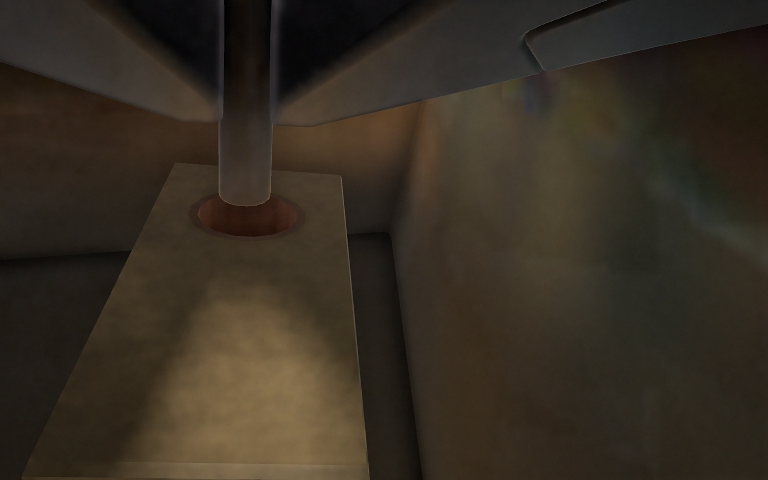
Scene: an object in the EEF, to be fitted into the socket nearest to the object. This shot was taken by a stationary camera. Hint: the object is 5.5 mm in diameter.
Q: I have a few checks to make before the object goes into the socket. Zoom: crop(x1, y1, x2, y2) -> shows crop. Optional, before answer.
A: crop(80, 0, 450, 370)
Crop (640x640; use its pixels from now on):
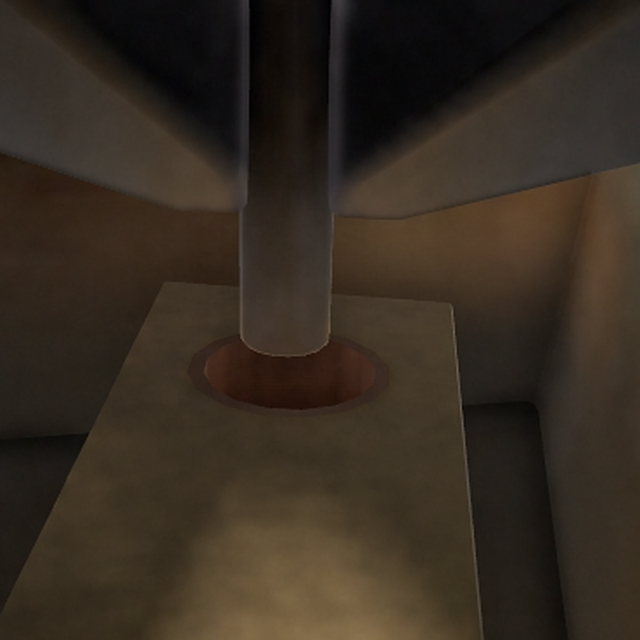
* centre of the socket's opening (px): [290, 369]
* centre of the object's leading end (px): [285, 343]
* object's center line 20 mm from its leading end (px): [289, 13]
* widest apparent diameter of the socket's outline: 172 px
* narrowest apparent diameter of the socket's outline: 74 px
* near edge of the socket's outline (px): [290, 409]
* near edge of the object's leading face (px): [284, 360]
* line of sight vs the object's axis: 69 deg
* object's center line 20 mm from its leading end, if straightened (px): [293, 17]
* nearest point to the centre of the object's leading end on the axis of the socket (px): [291, 340]
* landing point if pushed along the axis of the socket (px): [284, 373]
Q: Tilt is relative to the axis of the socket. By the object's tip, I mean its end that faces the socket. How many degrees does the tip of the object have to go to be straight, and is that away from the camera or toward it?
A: 4°, away from the camera
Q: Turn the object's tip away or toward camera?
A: away
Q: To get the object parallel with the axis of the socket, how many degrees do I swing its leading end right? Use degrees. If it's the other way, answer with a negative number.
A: -1
